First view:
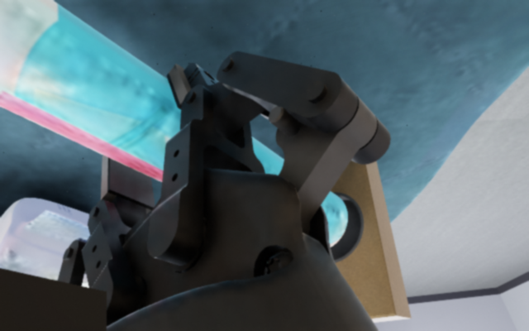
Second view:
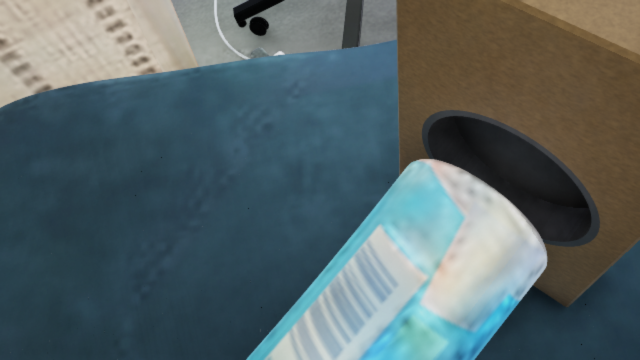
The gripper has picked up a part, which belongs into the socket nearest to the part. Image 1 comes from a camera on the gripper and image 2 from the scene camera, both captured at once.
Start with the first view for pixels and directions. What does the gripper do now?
Tilt the part's rear end 4 deg down in the image, pivoting on its leading end. Then slide it straight in.
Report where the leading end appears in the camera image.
[321, 222]
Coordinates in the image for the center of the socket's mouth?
[329, 226]
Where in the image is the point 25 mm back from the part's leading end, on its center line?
[301, 211]
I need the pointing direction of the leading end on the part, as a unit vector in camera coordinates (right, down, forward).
[0.65, 0.42, 0.63]
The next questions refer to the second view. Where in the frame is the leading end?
[477, 210]
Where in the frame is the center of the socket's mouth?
[502, 181]
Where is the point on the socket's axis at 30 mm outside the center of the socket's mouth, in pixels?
[442, 260]
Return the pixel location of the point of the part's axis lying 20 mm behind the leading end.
[434, 263]
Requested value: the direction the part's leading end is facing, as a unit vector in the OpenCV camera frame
[0.66, -0.73, 0.20]
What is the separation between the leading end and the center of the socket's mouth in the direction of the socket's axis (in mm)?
11.9
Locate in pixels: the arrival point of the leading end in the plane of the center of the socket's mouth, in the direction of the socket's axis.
[500, 180]
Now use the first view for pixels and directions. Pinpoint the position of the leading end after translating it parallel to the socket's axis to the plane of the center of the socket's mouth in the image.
[330, 226]
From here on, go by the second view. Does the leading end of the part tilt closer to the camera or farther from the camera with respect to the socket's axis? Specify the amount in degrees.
4 deg closer
